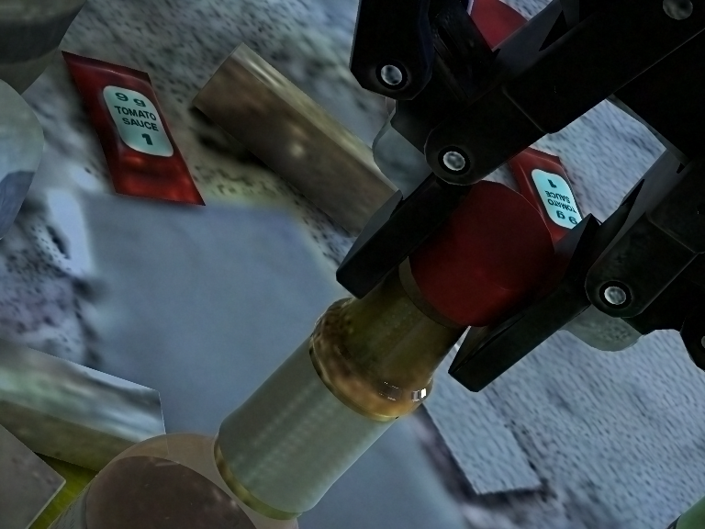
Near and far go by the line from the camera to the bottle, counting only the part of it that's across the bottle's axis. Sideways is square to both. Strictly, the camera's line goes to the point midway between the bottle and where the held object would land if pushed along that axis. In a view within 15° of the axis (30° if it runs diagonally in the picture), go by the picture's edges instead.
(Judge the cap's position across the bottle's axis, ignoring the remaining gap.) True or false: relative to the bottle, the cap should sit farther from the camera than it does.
True
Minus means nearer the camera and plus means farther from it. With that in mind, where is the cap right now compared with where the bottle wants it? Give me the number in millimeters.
-1.8 mm
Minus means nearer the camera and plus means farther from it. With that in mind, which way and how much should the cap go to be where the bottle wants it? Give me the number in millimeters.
+1.8 mm
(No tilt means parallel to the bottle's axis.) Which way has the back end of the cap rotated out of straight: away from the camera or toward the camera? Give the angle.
Toward the camera, 15°
